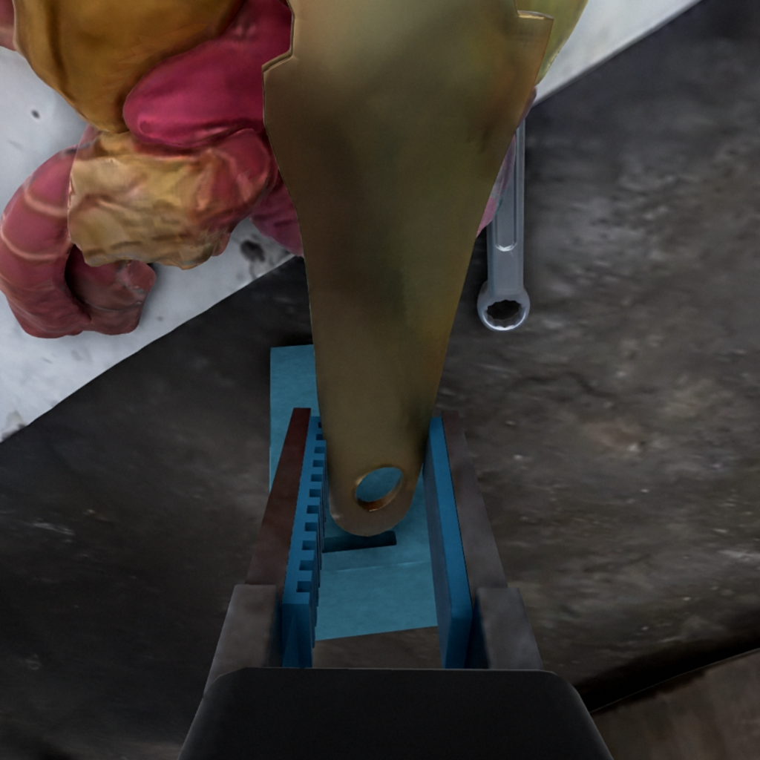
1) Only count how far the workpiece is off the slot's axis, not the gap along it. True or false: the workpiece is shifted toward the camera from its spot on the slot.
True

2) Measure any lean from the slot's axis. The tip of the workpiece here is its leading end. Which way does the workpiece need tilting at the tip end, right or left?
Right

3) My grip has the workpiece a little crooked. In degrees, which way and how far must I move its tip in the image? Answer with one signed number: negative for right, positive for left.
-2°

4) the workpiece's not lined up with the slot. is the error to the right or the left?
to the right
